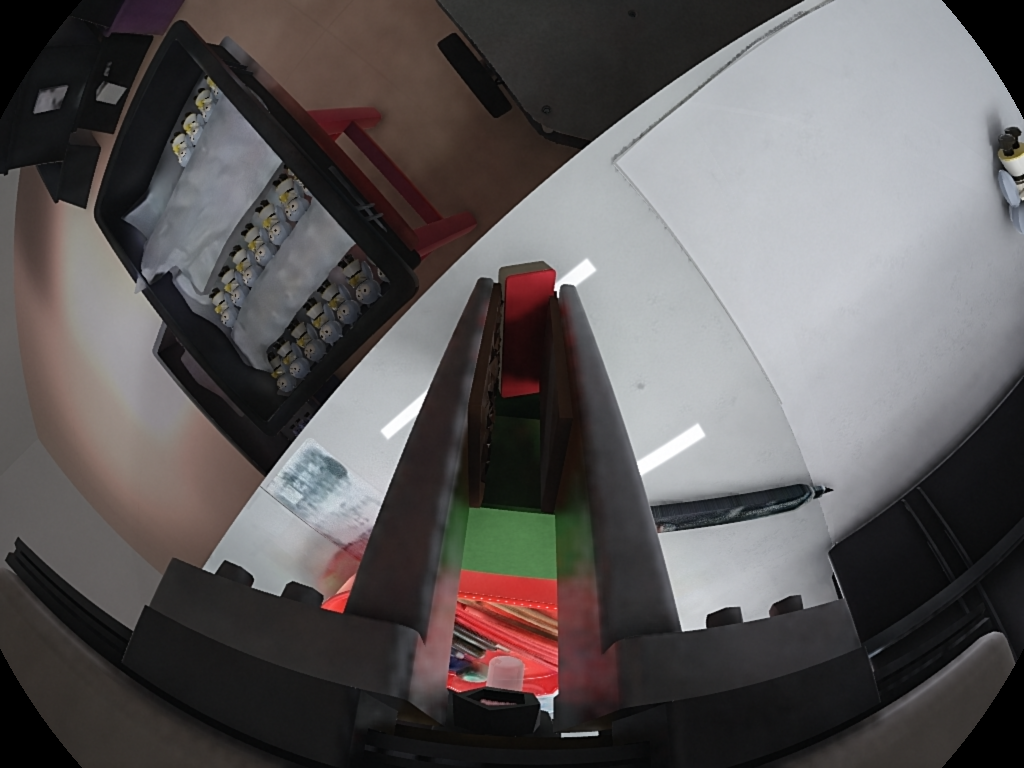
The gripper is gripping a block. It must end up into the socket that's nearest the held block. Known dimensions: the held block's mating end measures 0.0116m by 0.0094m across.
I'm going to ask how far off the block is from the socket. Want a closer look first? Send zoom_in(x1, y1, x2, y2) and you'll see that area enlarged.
zoom_in(390, 260, 630, 500)
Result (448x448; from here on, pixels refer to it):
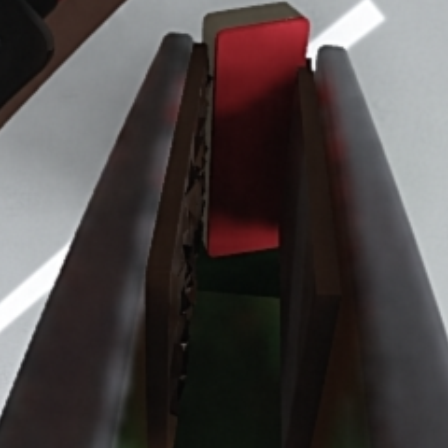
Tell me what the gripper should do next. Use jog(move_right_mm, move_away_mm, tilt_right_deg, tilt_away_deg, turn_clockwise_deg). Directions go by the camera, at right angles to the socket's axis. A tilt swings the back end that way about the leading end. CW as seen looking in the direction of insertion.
jog(0.1, -0.2, 0, 0, 19)
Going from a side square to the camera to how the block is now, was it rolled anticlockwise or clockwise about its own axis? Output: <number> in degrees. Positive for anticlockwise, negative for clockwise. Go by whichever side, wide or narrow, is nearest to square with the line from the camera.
16
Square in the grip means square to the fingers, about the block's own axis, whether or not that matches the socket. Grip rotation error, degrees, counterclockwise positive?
+15°
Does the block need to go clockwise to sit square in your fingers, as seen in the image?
Yes
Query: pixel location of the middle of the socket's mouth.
[237, 267]
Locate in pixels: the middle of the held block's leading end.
[237, 237]
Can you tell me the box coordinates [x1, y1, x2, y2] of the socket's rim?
[177, 239, 290, 299]
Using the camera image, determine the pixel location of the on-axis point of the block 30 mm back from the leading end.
[250, 40]
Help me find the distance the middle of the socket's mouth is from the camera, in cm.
11.2 cm
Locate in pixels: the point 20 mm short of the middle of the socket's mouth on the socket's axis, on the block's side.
[244, 145]
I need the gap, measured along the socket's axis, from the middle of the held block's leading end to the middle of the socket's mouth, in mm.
5 mm
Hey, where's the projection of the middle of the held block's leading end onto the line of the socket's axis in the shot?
[238, 238]
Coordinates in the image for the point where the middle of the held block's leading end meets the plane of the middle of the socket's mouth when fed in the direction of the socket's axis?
[236, 266]
